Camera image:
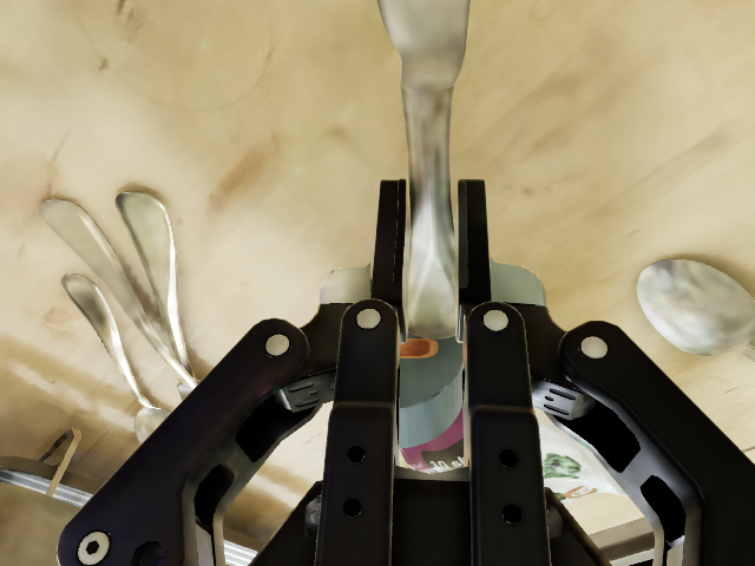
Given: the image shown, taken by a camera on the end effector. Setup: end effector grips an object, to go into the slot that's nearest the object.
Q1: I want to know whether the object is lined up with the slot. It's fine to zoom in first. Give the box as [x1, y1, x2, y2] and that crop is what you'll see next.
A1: [300, 120, 600, 420]
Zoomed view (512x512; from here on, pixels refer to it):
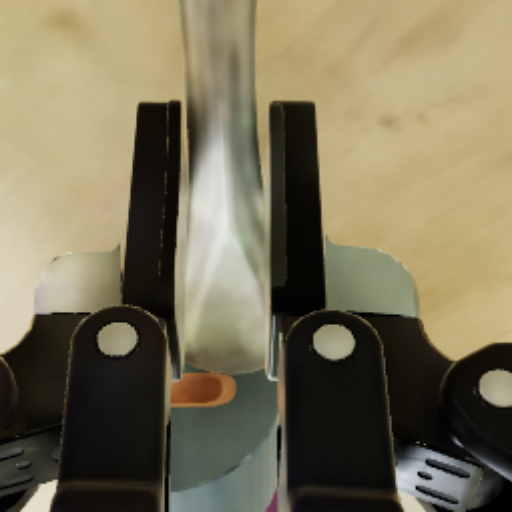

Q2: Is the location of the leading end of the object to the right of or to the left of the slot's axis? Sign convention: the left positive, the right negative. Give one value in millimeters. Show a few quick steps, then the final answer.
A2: Leading end at (232, 367), slot at (159, 389)
Gap along the axis ≈ 8.8 mm
Pushed straight in, it lands at (233, 393)
Its miss has a component of 74.0 px to the right
Scale that way ≈ 4.4 px/mm
Offset = 74.0 / 4.4 = 16.8 mm
Answer: -16.8

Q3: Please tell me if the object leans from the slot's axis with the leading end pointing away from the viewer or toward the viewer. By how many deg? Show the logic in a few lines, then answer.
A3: If it were straight, the object would be seen about 41° from end-on
It's seen about 27° from end-on
Its rear end leans 41 - 27 = 14° toward the viewer, so its leading end points away from the viewer
Answer: Away, 14 deg

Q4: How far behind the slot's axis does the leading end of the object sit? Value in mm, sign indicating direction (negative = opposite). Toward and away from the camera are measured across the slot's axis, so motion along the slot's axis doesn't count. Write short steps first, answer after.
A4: Leading end at (232, 367), slot at (159, 389)
Gap along the axis ≈ 8.8 mm
Pushed straight in, it lands at (233, 393)
Its miss has a component of 9.3 px toward the viewer
Scale that way ≈ 3.42 px/mm
Offset = 9.3 / 3.42 = 2.7 mm
Answer: -2.7

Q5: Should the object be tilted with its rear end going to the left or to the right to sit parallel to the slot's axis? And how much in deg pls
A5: Right, 1 deg
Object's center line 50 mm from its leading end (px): (227, 240)
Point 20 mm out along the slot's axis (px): (152, 329)
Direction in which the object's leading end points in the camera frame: [0.11, 0.53, 0.84]
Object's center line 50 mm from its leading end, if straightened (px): (226, 190)
